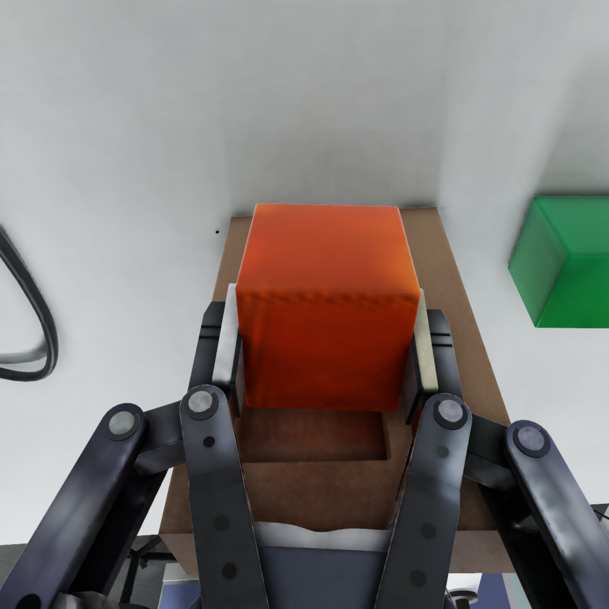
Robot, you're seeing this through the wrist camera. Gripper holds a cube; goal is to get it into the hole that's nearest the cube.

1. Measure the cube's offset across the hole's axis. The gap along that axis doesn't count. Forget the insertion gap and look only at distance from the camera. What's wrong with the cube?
Too far from the camera.
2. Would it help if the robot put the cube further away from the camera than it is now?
No
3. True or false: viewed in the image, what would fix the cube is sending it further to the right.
False
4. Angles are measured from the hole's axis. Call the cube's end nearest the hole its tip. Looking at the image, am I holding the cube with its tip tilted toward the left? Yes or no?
Yes
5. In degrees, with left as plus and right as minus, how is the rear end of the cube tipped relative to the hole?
-5°
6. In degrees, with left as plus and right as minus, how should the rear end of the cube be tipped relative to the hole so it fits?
+5°
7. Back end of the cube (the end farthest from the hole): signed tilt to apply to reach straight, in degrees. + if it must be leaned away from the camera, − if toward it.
-5°
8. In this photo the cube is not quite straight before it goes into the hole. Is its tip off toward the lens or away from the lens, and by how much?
Toward the lens, 5°
